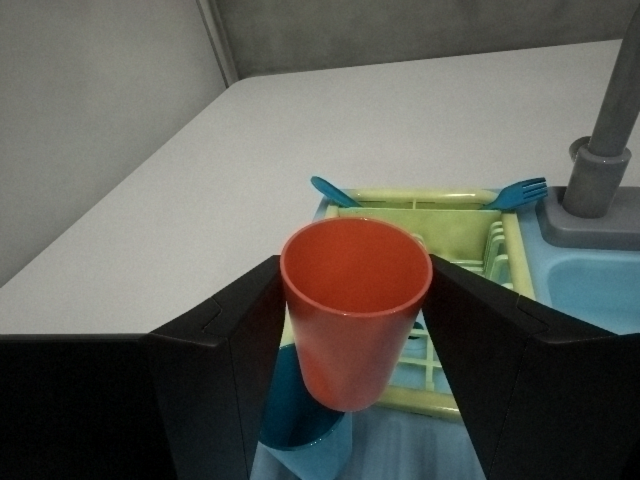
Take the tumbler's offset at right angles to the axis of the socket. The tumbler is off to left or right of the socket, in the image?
Right

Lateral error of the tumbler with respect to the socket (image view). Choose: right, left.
Right

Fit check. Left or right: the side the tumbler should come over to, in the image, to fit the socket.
Left

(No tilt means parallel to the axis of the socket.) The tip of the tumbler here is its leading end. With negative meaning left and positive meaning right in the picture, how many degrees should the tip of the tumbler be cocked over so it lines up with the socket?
11°

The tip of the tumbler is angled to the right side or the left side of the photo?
It is angled to the left side.

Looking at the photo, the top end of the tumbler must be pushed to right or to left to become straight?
left
